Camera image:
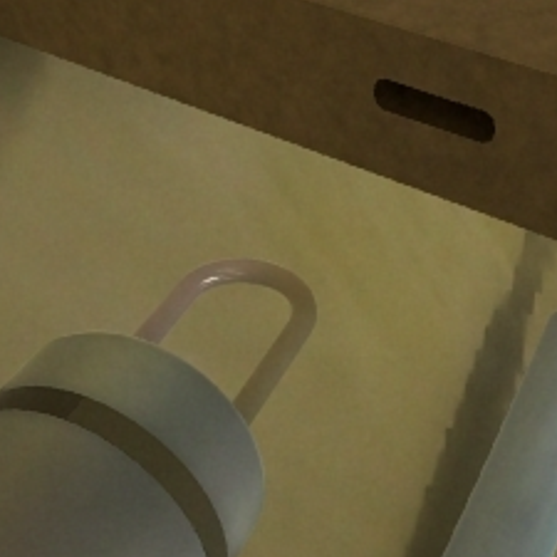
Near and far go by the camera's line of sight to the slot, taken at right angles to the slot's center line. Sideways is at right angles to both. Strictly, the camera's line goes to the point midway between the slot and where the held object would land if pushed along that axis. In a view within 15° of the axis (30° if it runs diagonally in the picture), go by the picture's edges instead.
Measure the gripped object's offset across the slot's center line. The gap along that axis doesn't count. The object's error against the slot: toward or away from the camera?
Toward
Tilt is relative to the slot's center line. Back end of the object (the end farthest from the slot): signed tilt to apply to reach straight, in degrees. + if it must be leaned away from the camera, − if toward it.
7.4°
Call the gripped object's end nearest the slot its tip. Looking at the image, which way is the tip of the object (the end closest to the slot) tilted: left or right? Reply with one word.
left
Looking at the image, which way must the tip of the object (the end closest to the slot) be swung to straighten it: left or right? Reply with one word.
right
